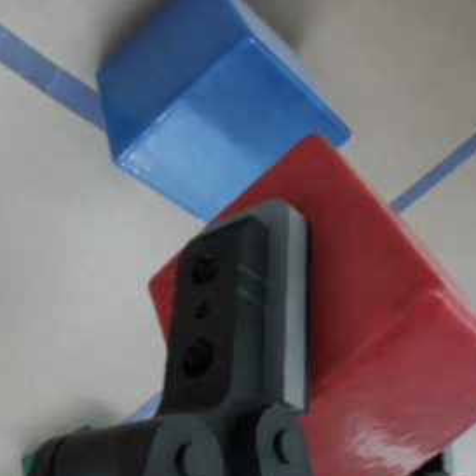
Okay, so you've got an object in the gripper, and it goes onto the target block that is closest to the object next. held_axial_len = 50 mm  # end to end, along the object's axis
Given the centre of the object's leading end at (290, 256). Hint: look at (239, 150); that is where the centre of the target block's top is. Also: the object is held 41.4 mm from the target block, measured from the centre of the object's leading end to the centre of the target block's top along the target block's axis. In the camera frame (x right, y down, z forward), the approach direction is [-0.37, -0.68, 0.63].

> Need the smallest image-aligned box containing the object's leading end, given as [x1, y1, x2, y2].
[141, 123, 417, 357]
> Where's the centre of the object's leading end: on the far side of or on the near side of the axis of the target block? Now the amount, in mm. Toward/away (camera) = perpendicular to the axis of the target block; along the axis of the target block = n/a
0 mm
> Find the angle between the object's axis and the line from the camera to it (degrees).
46.3°
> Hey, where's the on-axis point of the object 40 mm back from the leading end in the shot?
(368, 388)
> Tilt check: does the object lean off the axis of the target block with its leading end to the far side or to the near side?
Far side
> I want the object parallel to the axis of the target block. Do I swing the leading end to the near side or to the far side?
Near side
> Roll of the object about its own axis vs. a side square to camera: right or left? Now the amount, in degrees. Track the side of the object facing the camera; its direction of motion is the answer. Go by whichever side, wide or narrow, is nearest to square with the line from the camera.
Left, 15.5°
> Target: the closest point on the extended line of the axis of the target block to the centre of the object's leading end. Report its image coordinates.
(290, 256)
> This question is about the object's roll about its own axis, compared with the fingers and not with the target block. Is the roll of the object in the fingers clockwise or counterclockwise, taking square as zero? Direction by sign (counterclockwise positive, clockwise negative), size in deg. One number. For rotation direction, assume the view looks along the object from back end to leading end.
-0.8
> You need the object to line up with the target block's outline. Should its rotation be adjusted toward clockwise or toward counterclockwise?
It should be adjusted toward counterclockwise.
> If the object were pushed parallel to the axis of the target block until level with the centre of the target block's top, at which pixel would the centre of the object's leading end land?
(239, 150)
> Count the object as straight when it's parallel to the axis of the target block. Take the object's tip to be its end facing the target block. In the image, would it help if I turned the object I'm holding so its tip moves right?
Yes
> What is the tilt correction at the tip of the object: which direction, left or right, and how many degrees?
Right, 3.7°
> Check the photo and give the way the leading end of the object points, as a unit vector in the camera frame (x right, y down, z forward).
[-0.41, -0.61, 0.67]
